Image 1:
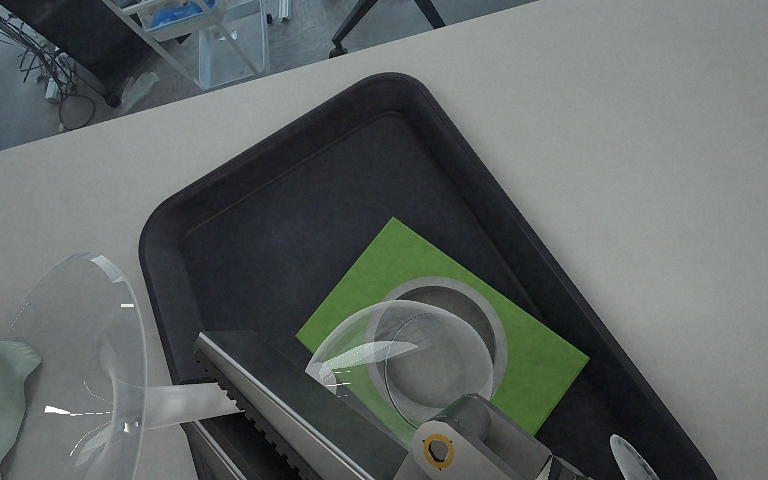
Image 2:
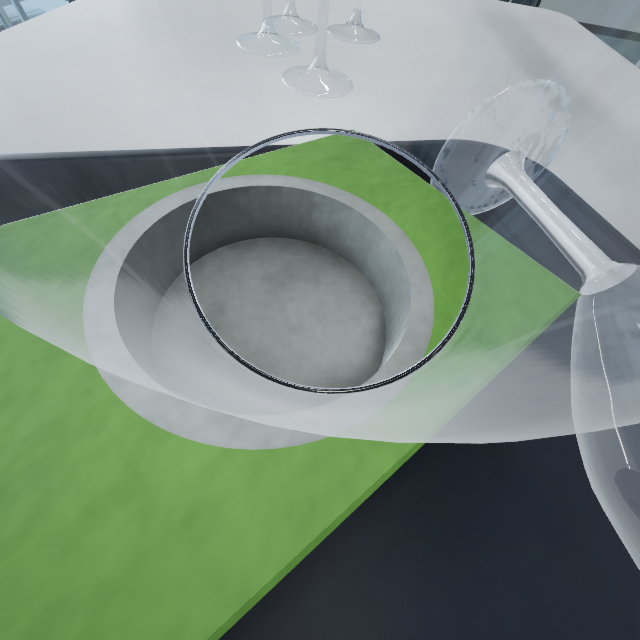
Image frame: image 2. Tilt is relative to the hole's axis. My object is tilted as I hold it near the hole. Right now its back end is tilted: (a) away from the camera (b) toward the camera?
b
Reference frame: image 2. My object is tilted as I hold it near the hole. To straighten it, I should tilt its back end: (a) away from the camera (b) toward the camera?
a
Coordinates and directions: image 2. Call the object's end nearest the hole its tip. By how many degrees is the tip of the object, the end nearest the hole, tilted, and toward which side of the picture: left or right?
2° to the right
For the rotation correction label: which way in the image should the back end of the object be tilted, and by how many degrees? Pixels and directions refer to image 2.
Right, 2°
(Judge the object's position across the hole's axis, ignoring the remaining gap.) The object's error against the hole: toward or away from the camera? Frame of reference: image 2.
Toward
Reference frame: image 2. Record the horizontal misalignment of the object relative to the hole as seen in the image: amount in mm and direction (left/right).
15 mm right
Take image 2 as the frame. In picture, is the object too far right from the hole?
Yes
